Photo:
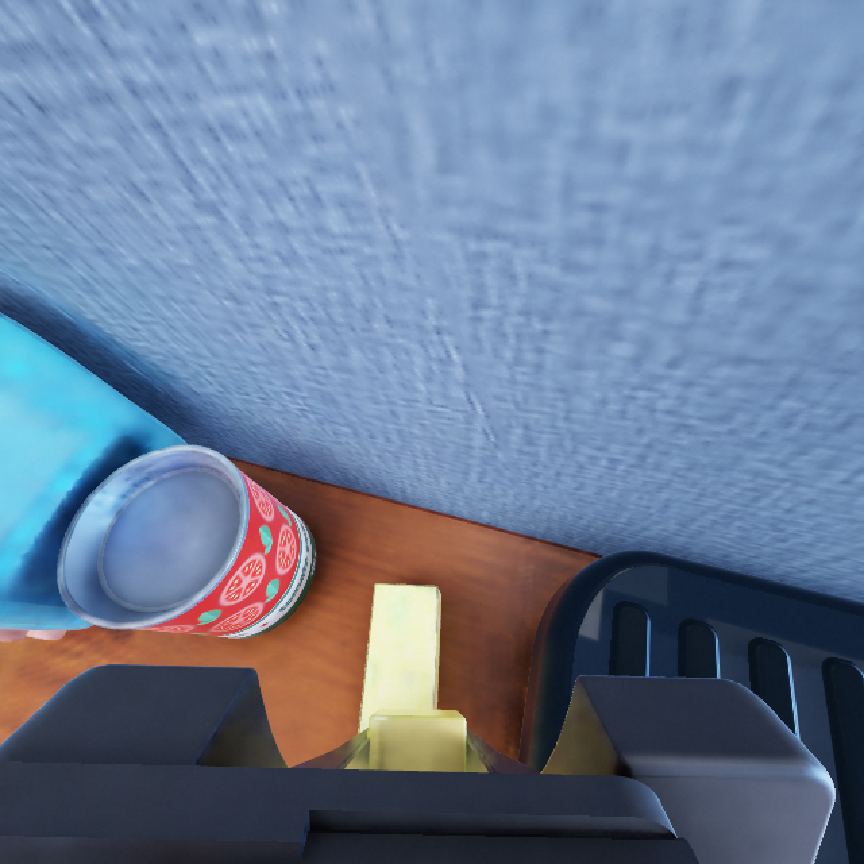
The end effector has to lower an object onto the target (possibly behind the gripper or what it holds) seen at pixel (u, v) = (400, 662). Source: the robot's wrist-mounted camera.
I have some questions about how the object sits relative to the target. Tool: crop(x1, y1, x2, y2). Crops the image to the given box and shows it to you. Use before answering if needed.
crop(180, 394, 650, 864)
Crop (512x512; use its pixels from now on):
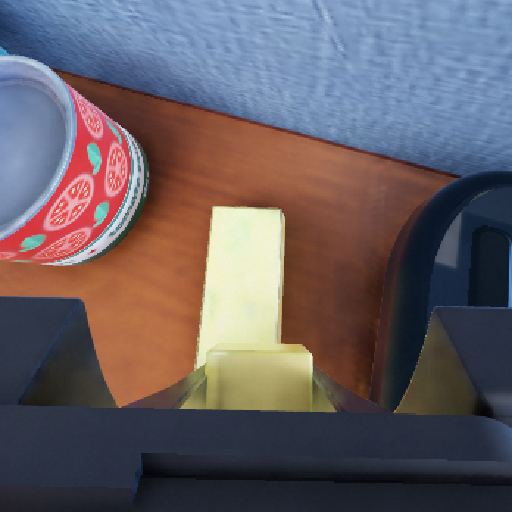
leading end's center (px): (259, 403)
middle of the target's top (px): (240, 291)
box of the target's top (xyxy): [191, 204, 282, 397]
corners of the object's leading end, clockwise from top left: (216, 342), (303, 342), (307, 471), (208, 471)
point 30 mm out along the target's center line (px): (227, 294)
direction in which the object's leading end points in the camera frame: [-0.02, 0.52, 0.85]
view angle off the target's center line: 8.2°
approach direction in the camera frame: [0.07, 0.48, 0.88]
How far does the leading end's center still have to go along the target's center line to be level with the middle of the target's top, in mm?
Can't tell exactly from nearly end-on: about 14 to 34 mm. A look from the side would help.
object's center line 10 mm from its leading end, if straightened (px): (255, 411)
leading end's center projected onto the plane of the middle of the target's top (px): (264, 390)
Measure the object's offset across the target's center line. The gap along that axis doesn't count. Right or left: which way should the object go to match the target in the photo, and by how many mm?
Left, 9.4 mm
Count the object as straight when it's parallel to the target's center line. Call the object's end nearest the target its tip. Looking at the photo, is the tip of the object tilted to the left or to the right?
To the left.
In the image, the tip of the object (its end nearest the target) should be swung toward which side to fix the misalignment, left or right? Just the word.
right
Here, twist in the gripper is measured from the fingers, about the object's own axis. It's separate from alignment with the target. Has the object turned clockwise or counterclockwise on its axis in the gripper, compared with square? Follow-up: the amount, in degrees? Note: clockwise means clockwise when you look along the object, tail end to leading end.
counterclockwise, 1.1°
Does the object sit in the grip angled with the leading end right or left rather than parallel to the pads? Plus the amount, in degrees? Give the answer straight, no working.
left, 0.1°
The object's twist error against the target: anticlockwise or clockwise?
The twist error is anticlockwise.
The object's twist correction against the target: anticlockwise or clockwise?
The twist correction is clockwise.
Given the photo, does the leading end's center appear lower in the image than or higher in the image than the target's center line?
lower
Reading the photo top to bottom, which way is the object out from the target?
Toward the bottom
